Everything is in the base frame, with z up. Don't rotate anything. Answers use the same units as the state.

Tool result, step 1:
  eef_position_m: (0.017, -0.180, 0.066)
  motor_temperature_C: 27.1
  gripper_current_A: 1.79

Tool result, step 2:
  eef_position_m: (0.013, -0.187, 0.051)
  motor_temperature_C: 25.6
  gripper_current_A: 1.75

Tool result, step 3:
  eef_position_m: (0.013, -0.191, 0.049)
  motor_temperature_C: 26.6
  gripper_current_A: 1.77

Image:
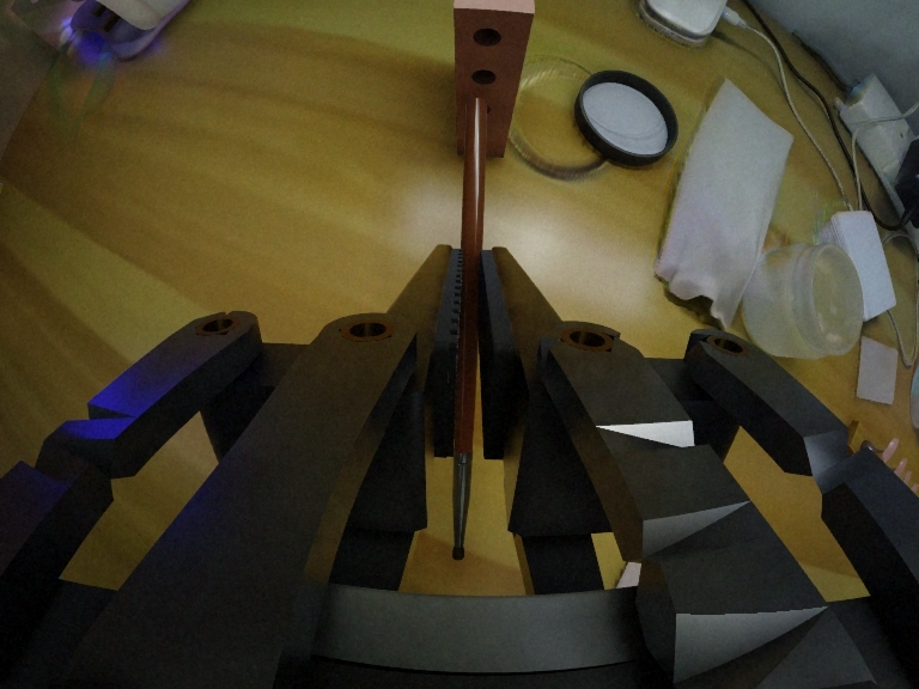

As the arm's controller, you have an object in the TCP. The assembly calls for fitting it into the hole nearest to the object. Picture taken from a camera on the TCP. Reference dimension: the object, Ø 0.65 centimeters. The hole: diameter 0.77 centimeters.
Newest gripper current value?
1.77 A

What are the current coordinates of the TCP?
(0.013, -0.191, 0.049)
